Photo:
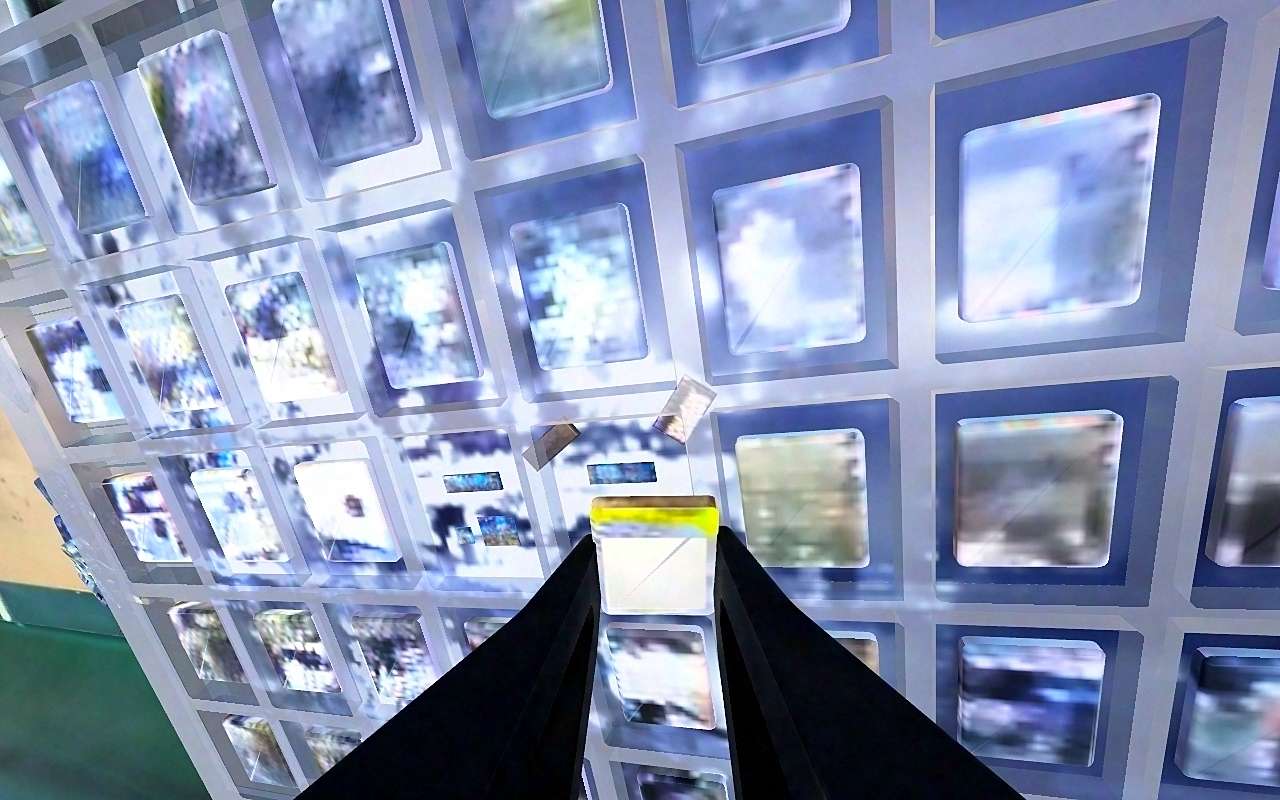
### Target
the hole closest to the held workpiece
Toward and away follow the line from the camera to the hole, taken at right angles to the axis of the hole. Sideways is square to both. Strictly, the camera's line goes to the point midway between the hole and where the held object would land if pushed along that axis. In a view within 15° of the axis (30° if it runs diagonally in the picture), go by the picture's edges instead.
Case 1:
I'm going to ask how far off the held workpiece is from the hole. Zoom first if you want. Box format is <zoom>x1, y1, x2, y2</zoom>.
<zoom>450, 360, 870, 780</zoom>
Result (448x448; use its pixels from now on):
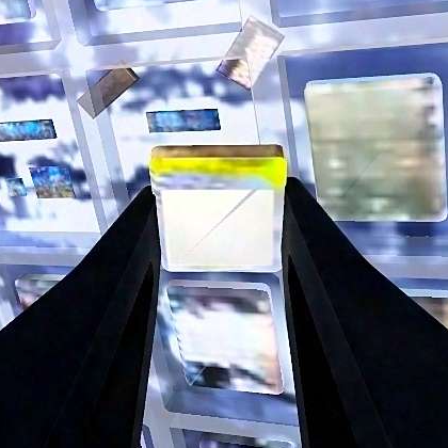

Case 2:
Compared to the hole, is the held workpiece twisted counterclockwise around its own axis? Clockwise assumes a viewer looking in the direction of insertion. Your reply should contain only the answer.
no

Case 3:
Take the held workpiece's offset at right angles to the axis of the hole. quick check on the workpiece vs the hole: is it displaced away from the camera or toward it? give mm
away from the camera, 1 mm

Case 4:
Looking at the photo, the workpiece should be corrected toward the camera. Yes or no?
Yes

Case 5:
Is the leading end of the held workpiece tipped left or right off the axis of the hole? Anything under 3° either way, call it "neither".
left

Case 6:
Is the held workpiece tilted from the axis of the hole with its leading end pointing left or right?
left

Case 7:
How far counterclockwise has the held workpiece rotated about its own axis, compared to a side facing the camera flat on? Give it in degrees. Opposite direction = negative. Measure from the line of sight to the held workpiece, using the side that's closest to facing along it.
3

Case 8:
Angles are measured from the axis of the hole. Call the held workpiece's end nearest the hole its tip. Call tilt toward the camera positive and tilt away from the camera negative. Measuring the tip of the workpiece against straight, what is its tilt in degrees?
+7°

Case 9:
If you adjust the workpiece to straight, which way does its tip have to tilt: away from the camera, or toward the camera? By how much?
Away from the camera, 7 degrees

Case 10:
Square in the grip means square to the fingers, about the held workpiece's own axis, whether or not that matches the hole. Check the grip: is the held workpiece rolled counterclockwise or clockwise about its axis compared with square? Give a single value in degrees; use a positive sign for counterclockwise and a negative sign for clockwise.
1
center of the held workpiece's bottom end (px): [220, 202]
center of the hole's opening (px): [180, 162]
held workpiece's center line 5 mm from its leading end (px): [219, 220]
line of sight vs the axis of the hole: 35°
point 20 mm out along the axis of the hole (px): [151, 217]
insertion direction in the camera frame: [0.24, -0.30, 0.92]
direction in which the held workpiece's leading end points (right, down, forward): [0.04, -0.49, 0.87]
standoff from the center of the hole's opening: 6 mm
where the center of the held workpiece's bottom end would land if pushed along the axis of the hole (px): [225, 186]
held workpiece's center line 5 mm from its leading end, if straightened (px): [215, 216]
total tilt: 16°
